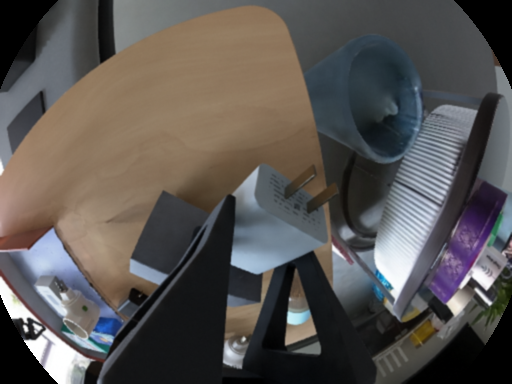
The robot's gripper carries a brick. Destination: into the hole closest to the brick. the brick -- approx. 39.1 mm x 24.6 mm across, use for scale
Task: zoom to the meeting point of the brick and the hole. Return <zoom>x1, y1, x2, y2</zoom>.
<zoom>150, 100, 410, 360</zoom>
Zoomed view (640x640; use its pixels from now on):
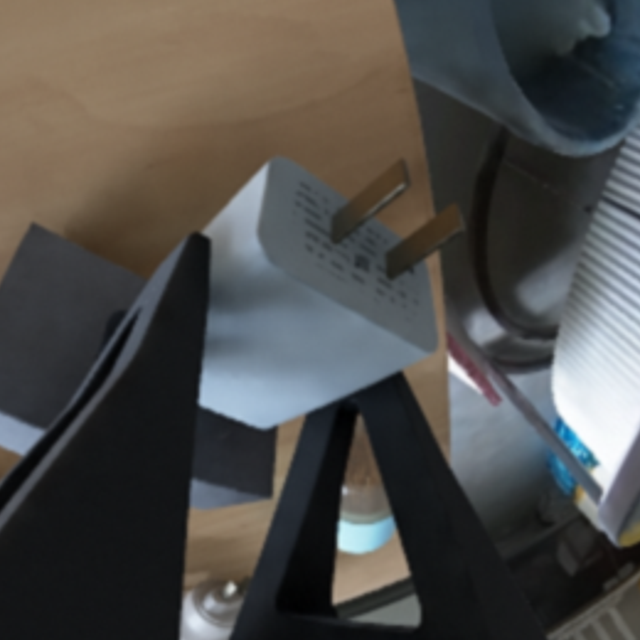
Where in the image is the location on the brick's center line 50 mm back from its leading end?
x=370, y=247
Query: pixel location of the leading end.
x=210, y=359
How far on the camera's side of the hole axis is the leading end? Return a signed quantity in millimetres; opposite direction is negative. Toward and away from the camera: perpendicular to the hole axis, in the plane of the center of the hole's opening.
-0.5
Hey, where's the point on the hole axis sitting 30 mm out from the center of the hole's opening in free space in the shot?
x=232, y=332
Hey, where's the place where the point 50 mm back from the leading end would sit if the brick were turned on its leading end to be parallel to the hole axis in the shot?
x=369, y=248
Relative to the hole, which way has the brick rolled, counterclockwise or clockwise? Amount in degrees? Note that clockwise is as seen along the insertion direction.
clockwise, 3 degrees
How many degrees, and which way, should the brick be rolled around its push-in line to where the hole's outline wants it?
3° counterclockwise.
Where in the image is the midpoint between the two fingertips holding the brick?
x=278, y=297
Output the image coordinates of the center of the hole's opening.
x=170, y=375
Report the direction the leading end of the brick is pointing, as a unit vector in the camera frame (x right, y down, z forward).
[-0.58, 0.54, 0.61]
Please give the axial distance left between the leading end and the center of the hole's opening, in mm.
17.5 mm
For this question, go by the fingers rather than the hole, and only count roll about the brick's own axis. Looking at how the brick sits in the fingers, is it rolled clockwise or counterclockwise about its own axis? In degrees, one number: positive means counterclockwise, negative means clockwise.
-1
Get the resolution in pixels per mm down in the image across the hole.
3.9
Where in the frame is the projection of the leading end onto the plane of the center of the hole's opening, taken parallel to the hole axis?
x=177, y=381
